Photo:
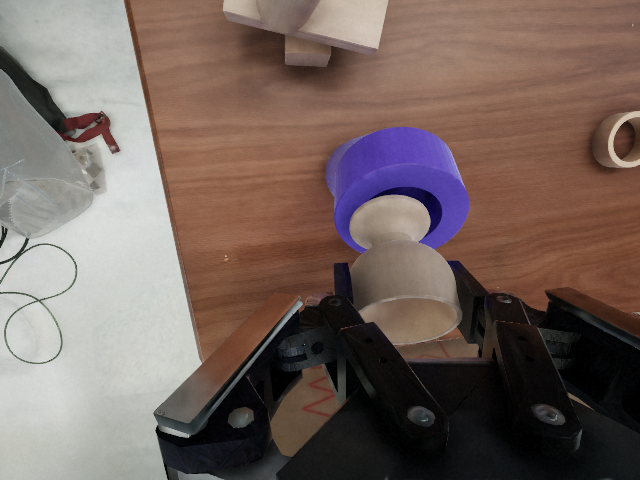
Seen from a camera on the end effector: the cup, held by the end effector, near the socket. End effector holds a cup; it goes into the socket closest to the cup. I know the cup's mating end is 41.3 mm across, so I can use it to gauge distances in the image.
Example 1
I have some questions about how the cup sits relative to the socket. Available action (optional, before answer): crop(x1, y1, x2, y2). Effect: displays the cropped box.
crop(250, 160, 490, 400)
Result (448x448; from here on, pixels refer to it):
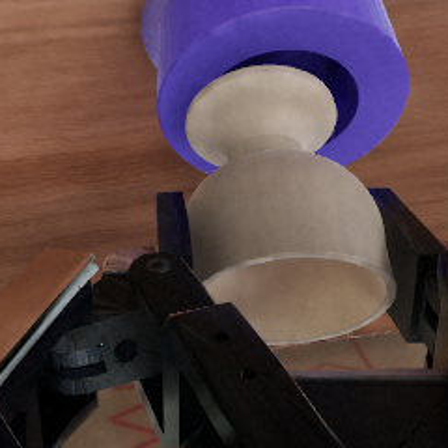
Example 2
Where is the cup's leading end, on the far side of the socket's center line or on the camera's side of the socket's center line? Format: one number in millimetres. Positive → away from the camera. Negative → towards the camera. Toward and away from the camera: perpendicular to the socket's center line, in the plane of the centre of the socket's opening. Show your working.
Leading end at (258, 115), socket at (279, 109)
Gap along the axis ≈ 4.3 mm
Pushed straight in, it lands at (257, 105)
Its miss has a component of 7.4 px towards the camera
Scale that way ≈ 2.46 px/mm
Offset = 7.4 / 2.46 = 3.0 mm
Answer: -3.0
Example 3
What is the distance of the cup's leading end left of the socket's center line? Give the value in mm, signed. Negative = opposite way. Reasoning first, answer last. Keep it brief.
Leading end at (258, 115), socket at (279, 109)
Gap along the axis ≈ 4.3 mm
Pushed straight in, it lands at (257, 105)
Its miss has a component of 21.9 px left
Scale that way ≈ 3.57 px/mm
Offset = 21.9 / 3.57 = 6.1 mm
Answer: 6.1
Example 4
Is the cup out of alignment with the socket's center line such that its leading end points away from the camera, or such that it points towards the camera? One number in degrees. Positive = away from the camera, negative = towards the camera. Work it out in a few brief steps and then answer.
If it were straight, the cup would be seen about 46° from end-on
It's seen about 49° from end-on
Its tail end leans 49 - 46 = 3° away from the camera, so its leading end points towards the camera
Answer: -3
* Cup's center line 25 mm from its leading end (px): (270, 188)
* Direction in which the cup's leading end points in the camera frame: [0.01, -0.77, 0.63]
